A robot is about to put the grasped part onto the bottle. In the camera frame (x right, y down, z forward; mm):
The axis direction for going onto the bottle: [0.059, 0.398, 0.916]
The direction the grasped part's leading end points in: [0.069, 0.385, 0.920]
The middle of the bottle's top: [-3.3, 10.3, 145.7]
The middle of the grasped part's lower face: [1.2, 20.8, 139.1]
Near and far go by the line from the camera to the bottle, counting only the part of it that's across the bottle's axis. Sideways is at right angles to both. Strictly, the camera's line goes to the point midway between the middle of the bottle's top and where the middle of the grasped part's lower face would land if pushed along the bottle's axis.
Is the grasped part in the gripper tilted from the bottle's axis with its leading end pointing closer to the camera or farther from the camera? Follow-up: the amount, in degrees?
farther, 1°
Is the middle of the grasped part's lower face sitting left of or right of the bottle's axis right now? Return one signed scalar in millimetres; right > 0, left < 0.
2
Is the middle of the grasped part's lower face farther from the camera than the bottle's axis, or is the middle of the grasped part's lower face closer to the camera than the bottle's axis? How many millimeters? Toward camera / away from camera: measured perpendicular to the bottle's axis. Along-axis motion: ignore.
closer, 13 mm
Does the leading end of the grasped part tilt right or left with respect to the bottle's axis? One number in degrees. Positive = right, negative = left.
1
